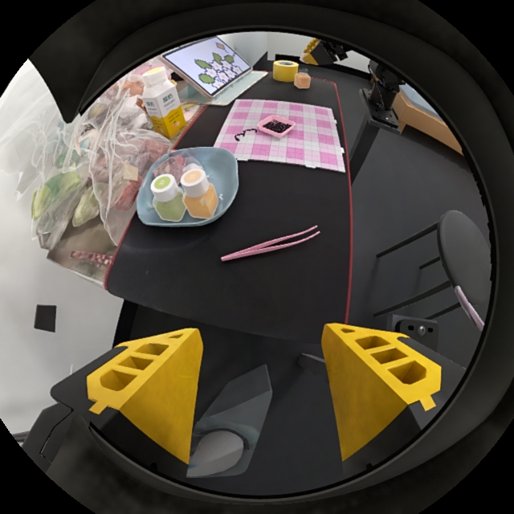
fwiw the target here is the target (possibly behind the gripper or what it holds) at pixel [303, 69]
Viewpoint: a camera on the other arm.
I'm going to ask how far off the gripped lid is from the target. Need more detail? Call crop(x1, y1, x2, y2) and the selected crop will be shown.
crop(240, 10, 340, 110)
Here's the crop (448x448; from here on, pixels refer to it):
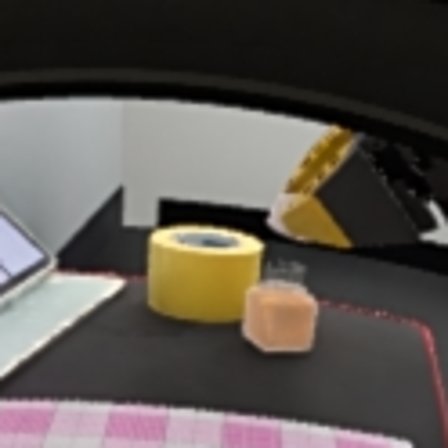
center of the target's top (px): (285, 266)
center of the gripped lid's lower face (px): (293, 229)
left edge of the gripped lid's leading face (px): (267, 221)
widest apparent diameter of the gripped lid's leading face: 53 px
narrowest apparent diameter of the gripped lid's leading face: 16 px
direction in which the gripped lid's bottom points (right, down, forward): [-0.18, 0.20, 0.96]
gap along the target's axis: 26 mm
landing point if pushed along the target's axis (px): (288, 269)
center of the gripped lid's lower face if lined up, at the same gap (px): (290, 226)

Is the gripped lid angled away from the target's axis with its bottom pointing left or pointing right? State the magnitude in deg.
left, 13 degrees

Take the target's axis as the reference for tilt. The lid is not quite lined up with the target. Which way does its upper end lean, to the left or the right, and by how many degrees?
To the right, 13°
